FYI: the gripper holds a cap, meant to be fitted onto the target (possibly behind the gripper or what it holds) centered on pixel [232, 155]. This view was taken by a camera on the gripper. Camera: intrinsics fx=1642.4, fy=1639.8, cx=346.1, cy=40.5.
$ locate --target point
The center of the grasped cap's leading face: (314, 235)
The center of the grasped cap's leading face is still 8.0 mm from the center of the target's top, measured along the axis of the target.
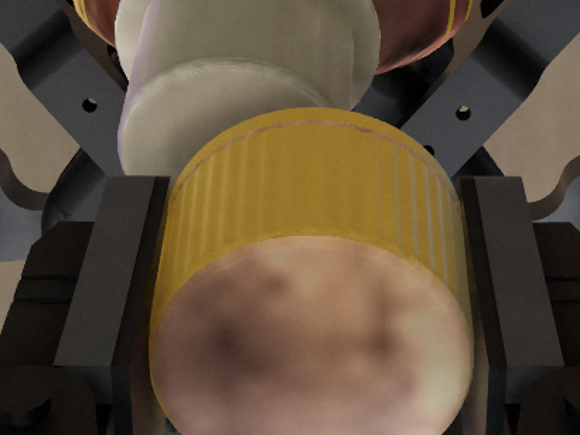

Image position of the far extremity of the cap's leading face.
(300, 352)
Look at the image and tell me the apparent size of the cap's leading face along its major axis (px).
300 px
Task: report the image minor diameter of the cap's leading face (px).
246 px
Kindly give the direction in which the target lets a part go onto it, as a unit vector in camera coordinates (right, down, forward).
[0.03, -0.58, 0.81]
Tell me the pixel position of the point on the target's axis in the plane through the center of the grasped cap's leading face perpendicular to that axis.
(225, 203)
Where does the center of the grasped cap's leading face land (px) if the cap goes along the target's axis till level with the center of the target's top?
(317, 186)
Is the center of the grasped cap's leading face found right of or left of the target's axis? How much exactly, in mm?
right, 10 mm
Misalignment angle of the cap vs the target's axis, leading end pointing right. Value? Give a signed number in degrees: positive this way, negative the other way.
-1
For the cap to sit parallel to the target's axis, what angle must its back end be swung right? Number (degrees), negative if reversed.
-1
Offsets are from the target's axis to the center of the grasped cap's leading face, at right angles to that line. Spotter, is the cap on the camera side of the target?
No
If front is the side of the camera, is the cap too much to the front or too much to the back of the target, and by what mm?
Too much to the back, 3 mm.
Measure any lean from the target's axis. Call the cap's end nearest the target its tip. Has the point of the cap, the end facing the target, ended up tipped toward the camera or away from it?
Away from it
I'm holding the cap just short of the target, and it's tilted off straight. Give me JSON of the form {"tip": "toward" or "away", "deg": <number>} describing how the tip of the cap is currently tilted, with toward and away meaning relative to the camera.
{"tip": "away", "deg": 8}
